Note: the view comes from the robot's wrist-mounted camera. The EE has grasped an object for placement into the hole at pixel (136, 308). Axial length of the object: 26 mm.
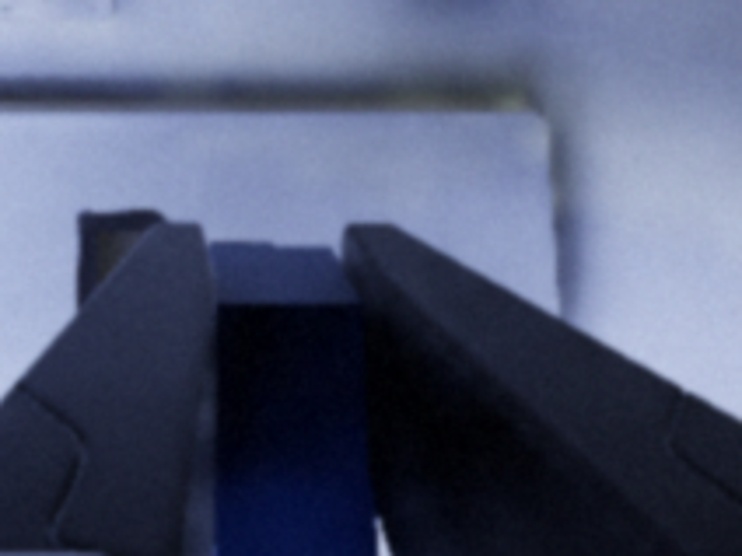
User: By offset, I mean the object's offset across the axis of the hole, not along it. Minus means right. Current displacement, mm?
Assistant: -12 mm
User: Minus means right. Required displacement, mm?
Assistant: 12 mm
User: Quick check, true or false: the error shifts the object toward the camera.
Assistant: True
